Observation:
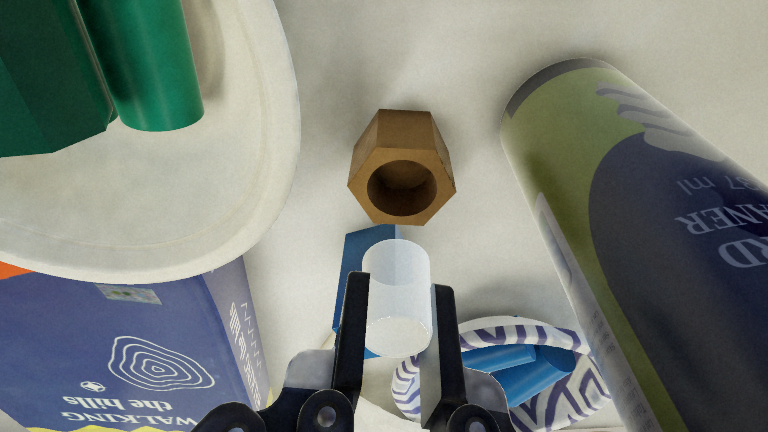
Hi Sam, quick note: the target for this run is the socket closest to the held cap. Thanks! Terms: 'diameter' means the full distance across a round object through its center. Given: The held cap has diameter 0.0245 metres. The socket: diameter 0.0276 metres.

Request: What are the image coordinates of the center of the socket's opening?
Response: [401, 189]

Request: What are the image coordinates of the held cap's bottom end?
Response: [395, 264]

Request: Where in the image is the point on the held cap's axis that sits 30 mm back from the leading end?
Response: [396, 334]

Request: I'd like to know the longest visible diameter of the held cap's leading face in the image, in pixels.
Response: 67 px

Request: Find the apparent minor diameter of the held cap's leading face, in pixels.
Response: 48 px

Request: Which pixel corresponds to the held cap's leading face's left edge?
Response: [362, 264]

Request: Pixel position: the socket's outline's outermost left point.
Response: [366, 190]

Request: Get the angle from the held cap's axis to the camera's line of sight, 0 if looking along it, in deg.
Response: 44.4 degrees

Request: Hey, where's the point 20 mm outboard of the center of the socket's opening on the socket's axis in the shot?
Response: [402, 223]

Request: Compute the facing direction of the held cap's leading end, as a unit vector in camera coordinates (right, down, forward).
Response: [0.02, -0.60, 0.80]

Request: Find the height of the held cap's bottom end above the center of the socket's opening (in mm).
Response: 26.2 mm

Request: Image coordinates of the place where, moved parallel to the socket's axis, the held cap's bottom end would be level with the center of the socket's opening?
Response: [396, 217]

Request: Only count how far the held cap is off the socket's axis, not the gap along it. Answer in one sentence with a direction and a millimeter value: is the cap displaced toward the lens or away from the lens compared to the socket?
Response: It is displaced 14.2 mm away from the lens.

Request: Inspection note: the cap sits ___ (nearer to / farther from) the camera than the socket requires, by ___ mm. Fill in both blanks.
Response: Farther from, 14.2 mm

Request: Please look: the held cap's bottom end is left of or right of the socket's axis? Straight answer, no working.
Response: Left

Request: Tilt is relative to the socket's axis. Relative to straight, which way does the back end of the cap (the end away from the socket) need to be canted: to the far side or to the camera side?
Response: Far side
